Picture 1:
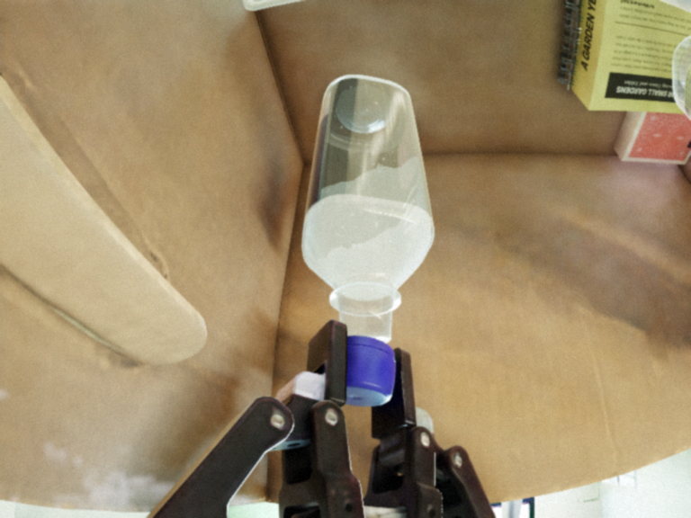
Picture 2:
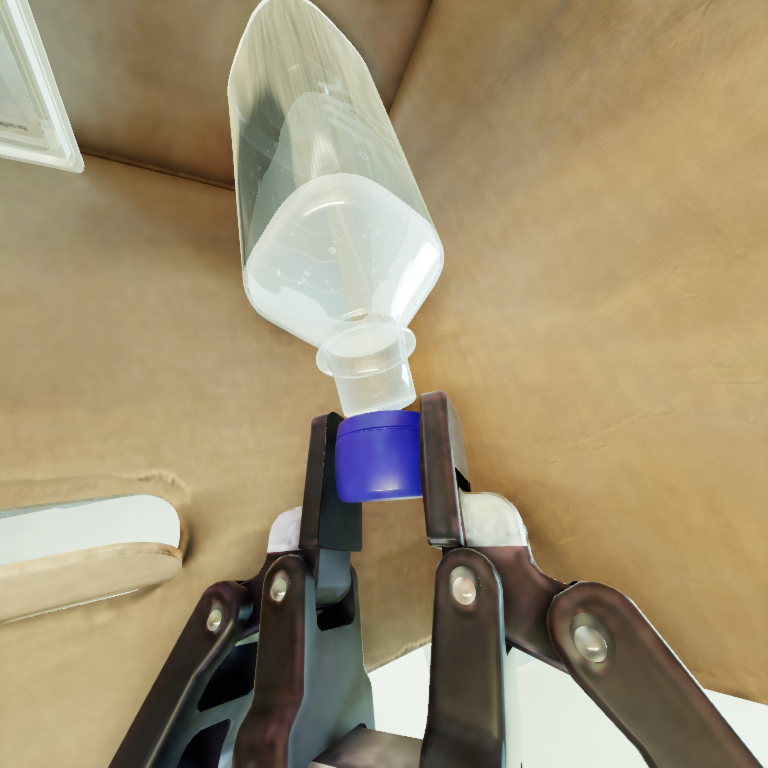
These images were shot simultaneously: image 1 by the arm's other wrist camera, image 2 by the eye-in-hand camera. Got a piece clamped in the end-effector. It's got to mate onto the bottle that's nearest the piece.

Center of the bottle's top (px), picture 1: (365, 338)
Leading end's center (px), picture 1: (362, 350)
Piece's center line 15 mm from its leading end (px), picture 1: (357, 382)
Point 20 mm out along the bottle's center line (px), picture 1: (364, 382)
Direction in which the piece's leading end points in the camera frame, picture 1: [0.14, -0.75, 0.65]
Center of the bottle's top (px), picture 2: (380, 405)
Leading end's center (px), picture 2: (385, 423)
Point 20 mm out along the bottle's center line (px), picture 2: (396, 471)
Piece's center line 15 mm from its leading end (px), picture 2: (388, 474)
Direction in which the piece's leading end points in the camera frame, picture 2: [-0.07, -0.93, 0.37]
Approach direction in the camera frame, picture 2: [-0.24, -0.90, 0.38]
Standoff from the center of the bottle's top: 0.0052 m
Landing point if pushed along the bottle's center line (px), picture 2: (381, 407)
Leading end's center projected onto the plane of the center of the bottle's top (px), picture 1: (362, 339)
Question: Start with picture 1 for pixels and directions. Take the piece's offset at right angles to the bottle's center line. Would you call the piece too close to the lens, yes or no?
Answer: No
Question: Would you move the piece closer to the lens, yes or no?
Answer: Yes
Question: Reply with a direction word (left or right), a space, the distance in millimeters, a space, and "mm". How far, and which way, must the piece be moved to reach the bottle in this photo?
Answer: right 1.3 mm
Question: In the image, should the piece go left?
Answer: No
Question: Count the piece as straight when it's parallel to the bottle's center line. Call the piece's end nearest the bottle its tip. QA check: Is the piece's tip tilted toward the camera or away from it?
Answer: The tip is tilted 8° away from the camera.
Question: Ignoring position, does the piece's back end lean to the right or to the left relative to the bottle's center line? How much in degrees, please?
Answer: Left, 6°
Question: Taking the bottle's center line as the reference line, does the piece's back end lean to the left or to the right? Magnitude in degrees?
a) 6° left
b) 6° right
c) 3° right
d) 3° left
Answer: a
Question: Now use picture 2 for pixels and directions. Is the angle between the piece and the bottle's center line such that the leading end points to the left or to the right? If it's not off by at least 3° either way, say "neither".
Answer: Right
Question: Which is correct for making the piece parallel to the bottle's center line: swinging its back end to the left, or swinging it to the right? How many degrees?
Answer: Right, 10°
